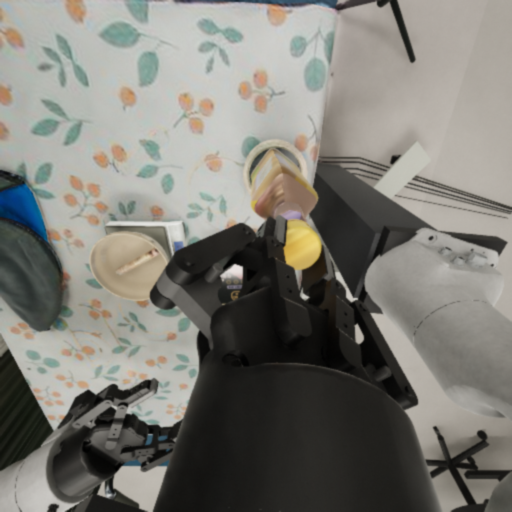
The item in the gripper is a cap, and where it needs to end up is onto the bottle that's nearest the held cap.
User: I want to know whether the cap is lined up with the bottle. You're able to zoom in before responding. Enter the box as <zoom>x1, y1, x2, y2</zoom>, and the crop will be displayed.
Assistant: <zoom>230, 190, 330, 290</zoom>
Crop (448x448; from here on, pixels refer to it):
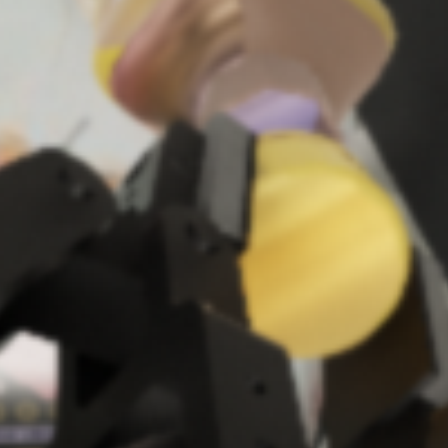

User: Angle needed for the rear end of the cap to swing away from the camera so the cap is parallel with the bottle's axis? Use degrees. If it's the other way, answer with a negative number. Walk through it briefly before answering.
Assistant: Leading end at [282, 227]
20 mm back along its center line: [308, 262]
If it were straight, that would be at [299, 283]
The difference has a component of 16.5 px towards the camera
At about 5.79 px/mm, that's 16.5 / 5.79 = 2.8 mm
Its rear end leans asin(2.8 / 20) = 8° that way, so its leading end points away from the camera
=> 8
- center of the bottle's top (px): [274, 148]
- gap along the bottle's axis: 35.0 mm
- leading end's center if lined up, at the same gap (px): [299, 226]
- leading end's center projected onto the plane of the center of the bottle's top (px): [259, 149]
